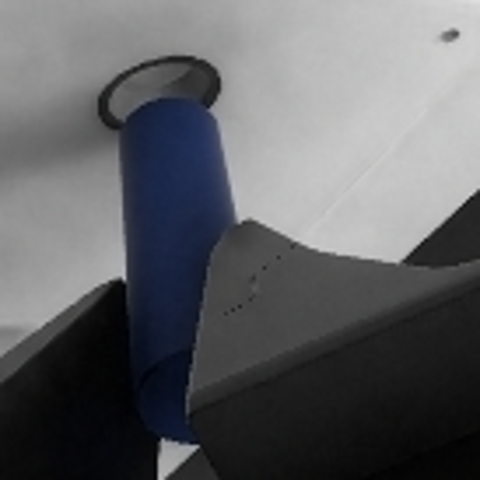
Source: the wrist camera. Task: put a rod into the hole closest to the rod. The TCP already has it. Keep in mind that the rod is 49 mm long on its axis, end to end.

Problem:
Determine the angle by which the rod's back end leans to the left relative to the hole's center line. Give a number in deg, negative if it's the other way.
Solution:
5
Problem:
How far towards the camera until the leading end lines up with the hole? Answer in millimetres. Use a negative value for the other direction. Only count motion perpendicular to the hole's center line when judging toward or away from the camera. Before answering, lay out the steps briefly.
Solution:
Leading end at (169, 136), hole at (160, 96)
Gap along the axis ≈ 7.9 mm
Pushed straight in, it lands at (158, 96)
Its miss has a component of 0.7 px nearer to the camera
Scale that way ≈ 3.46 px/mm
Offset = 0.7 / 3.46 = 0.2 mm
=> -0.2
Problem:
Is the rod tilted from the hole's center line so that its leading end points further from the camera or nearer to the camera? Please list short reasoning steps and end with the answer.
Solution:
If it were straight, the rod would be seen about 58° from end-on
It's seen about 38° from end-on
Its back end leans 58 - 38 = 20° nearer to the camera, so its leading end points further from the camera
=> further
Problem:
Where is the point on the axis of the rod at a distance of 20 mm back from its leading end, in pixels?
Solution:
(180, 225)
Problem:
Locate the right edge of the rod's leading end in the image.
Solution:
(218, 125)
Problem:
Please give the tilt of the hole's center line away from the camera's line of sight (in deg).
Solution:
56 degrees
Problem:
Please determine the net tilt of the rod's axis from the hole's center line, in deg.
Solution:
21 degrees
